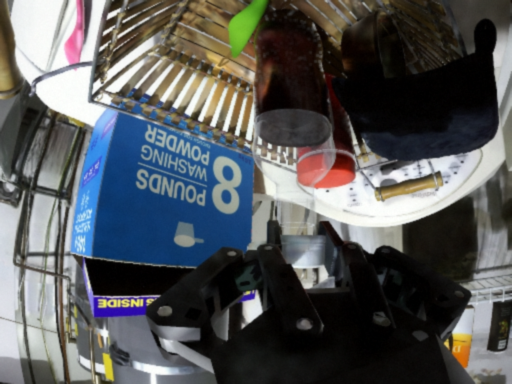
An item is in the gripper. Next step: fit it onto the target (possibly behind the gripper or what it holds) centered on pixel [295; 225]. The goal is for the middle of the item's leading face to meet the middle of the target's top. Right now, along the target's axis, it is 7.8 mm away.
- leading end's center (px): (301, 235)
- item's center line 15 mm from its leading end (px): (300, 258)
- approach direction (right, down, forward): [0.05, -0.96, 0.27]
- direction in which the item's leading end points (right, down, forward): [0.04, -0.98, 0.20]
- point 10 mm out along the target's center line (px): (295, 239)
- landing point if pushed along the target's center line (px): (301, 223)

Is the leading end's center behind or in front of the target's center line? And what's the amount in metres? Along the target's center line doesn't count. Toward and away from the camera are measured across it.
Can't tell exactly from this view: somewhere between 0.024 m in front and 0.004 m in front. A closer look or another angle would help.

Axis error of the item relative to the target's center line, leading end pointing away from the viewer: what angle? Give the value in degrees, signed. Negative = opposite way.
-4
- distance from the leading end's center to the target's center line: 0.009 m
